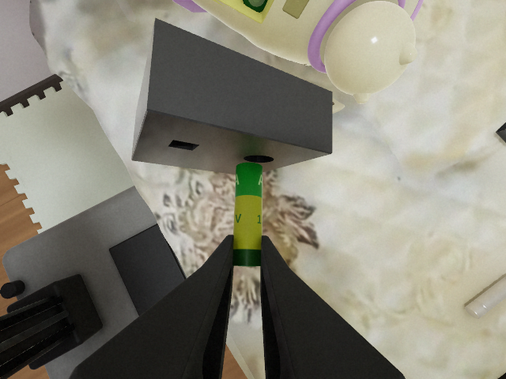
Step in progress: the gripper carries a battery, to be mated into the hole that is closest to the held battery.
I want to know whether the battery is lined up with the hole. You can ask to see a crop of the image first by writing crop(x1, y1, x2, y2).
crop(150, 100, 310, 260)
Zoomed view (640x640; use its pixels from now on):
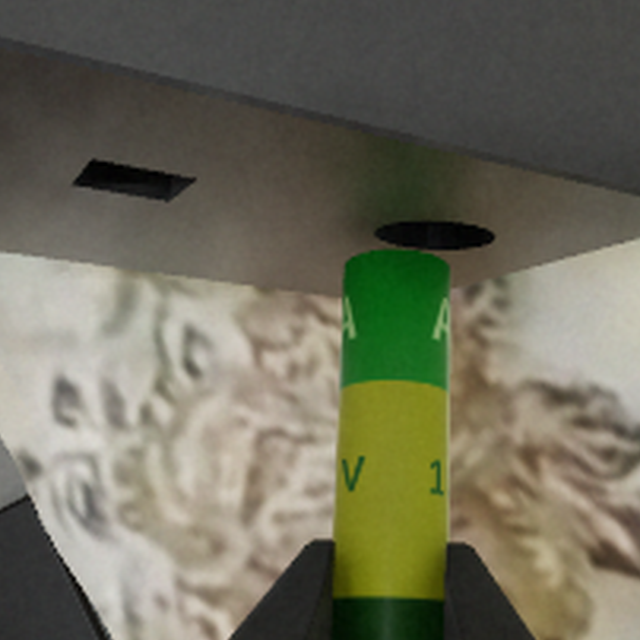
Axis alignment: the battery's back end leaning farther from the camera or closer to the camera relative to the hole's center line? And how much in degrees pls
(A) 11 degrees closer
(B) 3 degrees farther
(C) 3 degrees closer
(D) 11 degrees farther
A
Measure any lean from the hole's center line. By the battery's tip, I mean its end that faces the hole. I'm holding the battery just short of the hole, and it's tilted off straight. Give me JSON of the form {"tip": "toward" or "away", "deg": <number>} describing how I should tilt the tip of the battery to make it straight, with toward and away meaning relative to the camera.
{"tip": "toward", "deg": 11}
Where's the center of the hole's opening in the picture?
(434,236)
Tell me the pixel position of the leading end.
(397,260)
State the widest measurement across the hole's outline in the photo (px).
122 px
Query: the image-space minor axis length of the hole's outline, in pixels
30 px
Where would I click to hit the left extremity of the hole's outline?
(374,234)
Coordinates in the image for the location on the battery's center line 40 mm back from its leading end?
(389,572)
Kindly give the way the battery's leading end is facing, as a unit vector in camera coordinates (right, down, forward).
[0.02, -0.95, 0.30]
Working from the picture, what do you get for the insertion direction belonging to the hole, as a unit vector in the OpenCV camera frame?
[0.04, -0.99, 0.12]
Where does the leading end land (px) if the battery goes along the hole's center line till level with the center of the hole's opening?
(398,238)
